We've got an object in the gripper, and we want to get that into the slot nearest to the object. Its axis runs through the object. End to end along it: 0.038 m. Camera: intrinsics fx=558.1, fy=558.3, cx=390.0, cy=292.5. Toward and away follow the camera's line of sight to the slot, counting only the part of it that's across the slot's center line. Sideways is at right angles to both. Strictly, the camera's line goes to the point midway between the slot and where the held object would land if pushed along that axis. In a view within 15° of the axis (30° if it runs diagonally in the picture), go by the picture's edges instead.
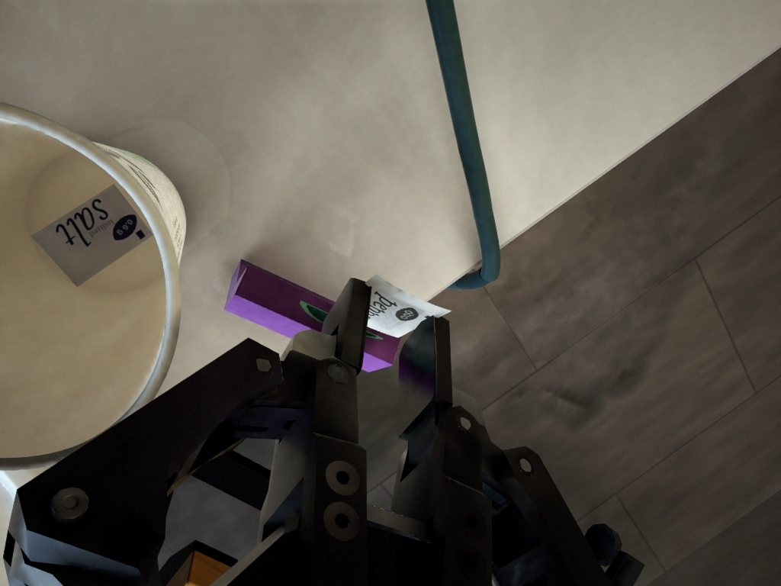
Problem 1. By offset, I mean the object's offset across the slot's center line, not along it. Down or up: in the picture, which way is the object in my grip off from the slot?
down

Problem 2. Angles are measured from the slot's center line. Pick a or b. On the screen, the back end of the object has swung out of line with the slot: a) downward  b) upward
b

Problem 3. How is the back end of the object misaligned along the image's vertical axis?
Tilted up

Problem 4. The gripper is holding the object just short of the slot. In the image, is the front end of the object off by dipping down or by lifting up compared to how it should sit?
down

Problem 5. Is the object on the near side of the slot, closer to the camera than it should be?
No

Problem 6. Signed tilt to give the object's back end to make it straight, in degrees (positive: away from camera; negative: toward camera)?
-2.6°

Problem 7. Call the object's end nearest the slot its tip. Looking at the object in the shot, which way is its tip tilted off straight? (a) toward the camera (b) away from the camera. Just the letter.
a

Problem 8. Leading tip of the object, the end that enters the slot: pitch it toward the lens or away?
Away
